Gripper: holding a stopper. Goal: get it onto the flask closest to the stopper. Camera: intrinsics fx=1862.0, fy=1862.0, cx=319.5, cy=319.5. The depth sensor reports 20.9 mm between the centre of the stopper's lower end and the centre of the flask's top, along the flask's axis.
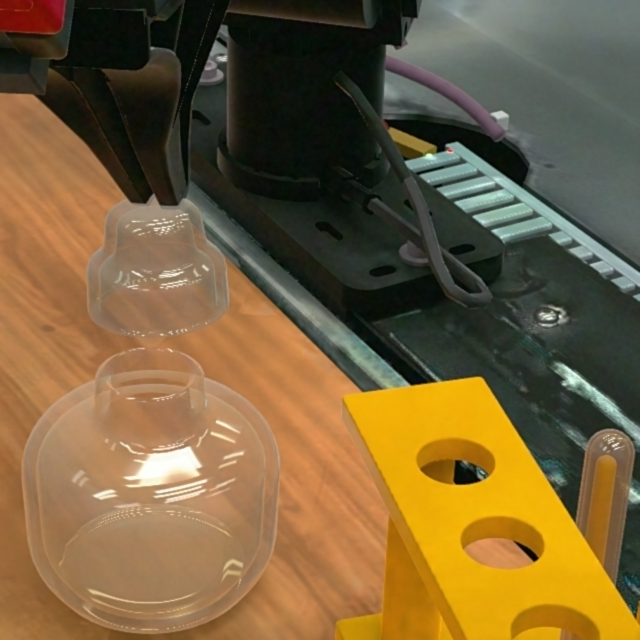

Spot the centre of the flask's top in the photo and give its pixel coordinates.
[149, 372]
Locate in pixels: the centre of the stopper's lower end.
[158, 308]
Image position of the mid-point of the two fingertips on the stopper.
[148, 208]
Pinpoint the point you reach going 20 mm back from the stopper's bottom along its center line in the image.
[154, 241]
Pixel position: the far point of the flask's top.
[149, 344]
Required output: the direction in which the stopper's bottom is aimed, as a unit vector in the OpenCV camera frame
[0.02, 0.90, 0.44]
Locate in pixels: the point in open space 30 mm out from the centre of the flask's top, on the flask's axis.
[147, 281]
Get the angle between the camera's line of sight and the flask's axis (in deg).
56
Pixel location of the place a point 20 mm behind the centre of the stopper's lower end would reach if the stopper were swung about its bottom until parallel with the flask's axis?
[157, 245]
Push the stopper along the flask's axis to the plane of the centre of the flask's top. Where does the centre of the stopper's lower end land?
[159, 371]
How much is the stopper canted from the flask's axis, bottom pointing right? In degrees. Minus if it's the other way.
2
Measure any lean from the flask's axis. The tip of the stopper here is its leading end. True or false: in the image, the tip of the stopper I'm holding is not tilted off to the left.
True
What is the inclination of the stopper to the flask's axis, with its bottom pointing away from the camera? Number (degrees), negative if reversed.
-6
